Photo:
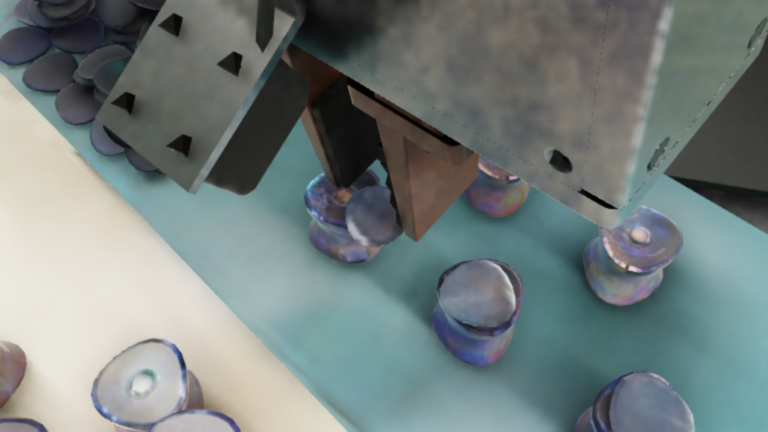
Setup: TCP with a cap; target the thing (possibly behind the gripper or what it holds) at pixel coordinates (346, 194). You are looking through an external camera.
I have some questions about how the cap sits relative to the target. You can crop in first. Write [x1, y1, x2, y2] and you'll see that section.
[250, 90, 520, 360]
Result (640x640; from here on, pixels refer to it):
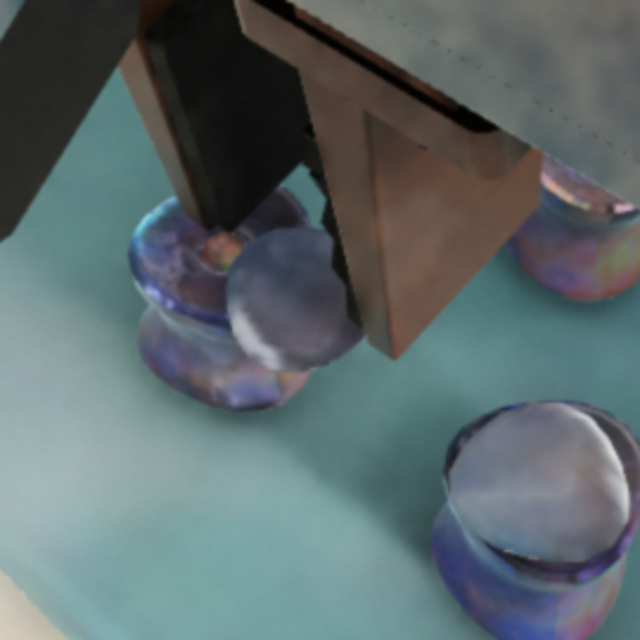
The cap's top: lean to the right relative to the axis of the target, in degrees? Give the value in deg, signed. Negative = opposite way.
-9
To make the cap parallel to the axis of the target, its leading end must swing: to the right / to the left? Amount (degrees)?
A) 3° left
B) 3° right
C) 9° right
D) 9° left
D
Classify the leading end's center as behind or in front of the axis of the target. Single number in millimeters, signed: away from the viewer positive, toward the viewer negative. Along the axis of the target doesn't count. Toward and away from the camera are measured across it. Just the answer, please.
-9.7
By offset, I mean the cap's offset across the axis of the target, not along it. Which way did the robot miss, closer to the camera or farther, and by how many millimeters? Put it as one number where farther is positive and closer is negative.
-9.7 mm
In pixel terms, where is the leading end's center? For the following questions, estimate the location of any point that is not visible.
x=306, y=299
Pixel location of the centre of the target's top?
x=227, y=246
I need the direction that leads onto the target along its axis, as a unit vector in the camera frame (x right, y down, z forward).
[-0.01, 0.55, 0.83]
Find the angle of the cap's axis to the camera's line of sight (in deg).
33°
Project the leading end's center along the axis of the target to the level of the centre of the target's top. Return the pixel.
x=306, y=310
